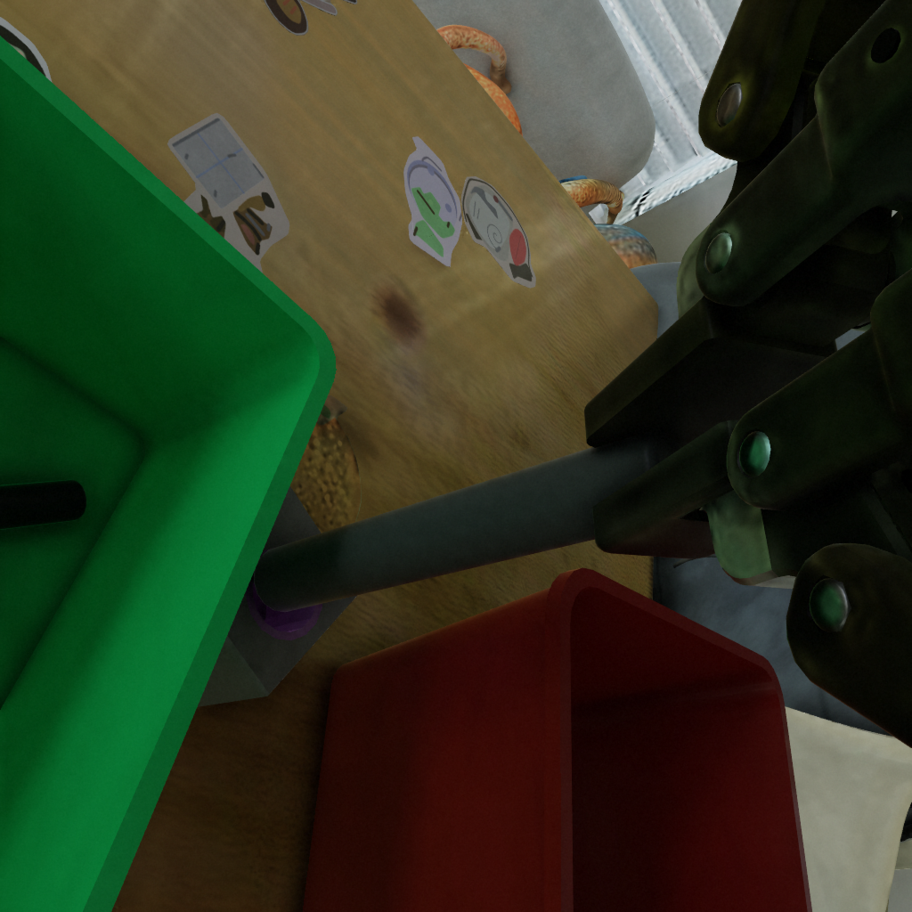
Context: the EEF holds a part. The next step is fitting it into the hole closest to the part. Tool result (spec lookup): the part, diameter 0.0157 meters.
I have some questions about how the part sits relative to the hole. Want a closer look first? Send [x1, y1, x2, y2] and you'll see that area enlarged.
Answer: [170, 430, 490, 750]
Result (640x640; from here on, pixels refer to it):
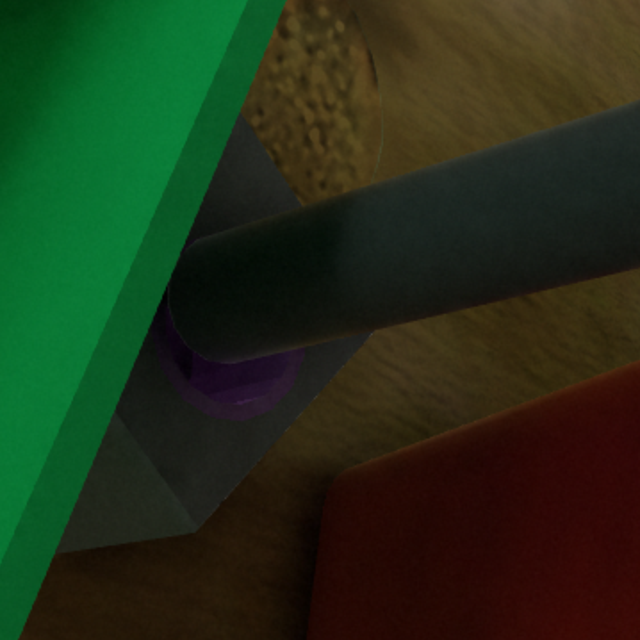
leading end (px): [214, 301]
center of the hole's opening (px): [231, 325]
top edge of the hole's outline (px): [211, 249]
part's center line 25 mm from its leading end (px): [352, 263]
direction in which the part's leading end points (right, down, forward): [-0.76, 0.27, 0.59]
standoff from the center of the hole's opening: 3 mm
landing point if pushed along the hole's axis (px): [201, 304]
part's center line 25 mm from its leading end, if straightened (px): [347, 260]
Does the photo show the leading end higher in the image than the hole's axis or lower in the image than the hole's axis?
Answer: higher
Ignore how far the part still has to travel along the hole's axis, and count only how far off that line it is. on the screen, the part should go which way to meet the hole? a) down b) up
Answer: a
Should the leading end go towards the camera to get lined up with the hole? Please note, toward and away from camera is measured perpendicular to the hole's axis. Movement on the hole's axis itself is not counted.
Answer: no
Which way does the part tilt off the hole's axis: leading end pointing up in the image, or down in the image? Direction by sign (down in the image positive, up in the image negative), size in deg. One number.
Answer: -0.9
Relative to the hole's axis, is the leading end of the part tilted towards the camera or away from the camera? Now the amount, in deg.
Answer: 1.5 degrees towards
